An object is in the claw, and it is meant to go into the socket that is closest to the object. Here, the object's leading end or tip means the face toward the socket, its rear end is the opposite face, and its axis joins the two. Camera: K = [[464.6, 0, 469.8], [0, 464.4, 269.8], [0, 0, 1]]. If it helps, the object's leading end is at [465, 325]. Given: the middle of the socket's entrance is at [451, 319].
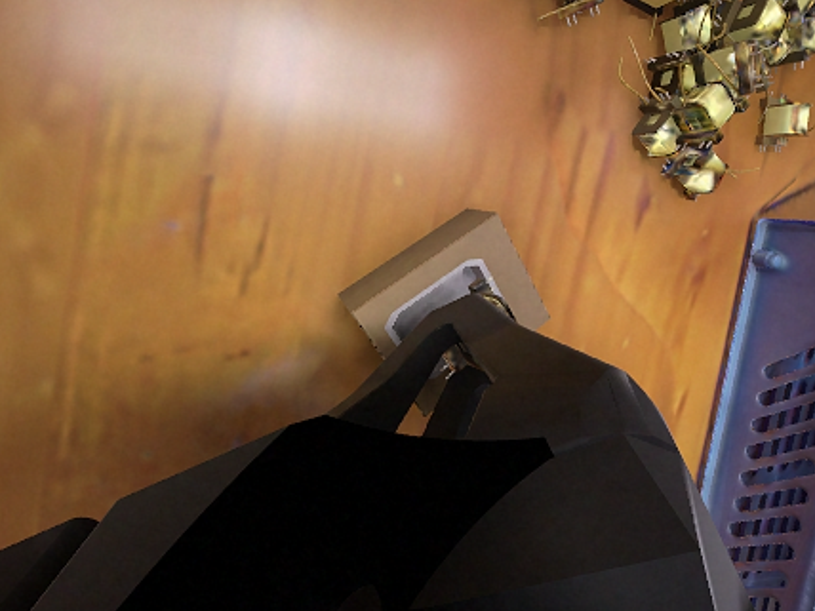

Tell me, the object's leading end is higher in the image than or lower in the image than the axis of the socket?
Higher
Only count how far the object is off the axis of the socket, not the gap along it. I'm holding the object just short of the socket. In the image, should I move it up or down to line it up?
down
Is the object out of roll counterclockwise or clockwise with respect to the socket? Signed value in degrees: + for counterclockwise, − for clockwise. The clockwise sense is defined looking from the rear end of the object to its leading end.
1
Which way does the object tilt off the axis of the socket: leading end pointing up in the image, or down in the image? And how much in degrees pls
Down, 5 degrees
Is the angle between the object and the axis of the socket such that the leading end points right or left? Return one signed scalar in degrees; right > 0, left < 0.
-8
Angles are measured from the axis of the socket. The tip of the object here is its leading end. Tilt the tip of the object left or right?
Right
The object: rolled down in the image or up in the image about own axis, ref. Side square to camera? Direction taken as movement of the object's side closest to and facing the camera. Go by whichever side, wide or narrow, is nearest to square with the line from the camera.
Up
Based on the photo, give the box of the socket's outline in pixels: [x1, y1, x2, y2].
[388, 259, 507, 378]
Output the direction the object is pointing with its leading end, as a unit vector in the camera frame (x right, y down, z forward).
[-0.54, -0.07, 0.84]
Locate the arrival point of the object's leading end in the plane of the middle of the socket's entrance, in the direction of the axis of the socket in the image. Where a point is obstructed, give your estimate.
[446, 312]
